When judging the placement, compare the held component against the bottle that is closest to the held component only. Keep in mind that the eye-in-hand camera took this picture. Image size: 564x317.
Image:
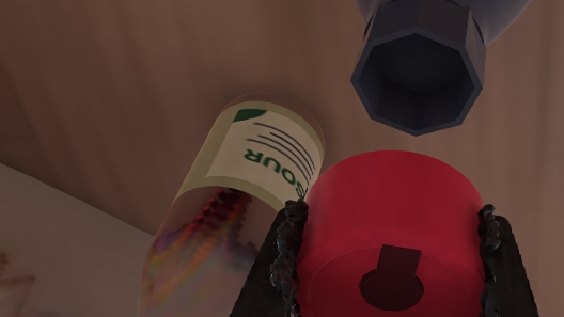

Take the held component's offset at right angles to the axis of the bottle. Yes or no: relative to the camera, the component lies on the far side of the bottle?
Yes
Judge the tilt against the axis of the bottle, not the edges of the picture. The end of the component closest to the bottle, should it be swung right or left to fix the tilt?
It should be swung right.
